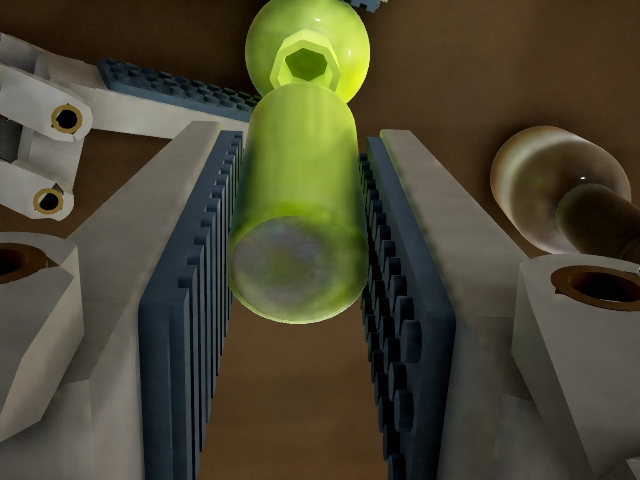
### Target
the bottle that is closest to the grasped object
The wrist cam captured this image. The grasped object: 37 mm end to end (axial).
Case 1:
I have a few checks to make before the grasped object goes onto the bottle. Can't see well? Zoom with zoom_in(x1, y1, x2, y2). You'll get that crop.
zoom_in(190, 20, 540, 370)
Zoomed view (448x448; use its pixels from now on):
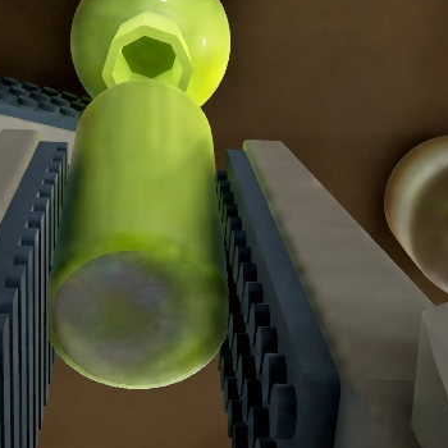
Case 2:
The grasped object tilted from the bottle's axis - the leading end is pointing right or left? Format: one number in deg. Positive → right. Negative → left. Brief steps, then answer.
Leading end at [143, 141]
30 mm back along its center line: [138, 279]
If it were straight, that would be at [140, 200]
The difference has a component of 3.1 px left
At about 10.64 px/mm, that's 3.1 / 10.64 = 0.3 mm
Its tail end leans asin(0.3 / 30) = 1° that way, so its leading end points right
So: 1
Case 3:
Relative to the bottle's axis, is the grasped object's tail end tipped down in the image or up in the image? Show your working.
Leading end at [143, 141]
30 mm back along its center line: [138, 279]
If it were straight, that would be at [140, 200]
The difference has a component of 82.0 px down in the image
At about 10.2 px/mm, that's 82.0 / 10.2 = 8.0 mm
Its tail end leans asin(8.0 / 30) = 15° that way, so its leading end points up in the image
So: Down
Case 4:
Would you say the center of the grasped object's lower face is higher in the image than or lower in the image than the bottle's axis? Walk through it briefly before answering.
Leading end at [143, 141], bottle at [147, 71]
Gap along the axis ≈ 20.5 mm
Pushed straight on, it lands at [145, 114]
Its miss has a component of 43.1 px down in the image
Scale that way ≈ 7.11 px/mm
Offset = 43.1 / 7.11 = 6.1 mm
So: Lower
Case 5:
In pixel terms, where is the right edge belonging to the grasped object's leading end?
[212, 141]
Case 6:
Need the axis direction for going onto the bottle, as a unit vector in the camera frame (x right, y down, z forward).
[-0.01, -0.33, 0.95]
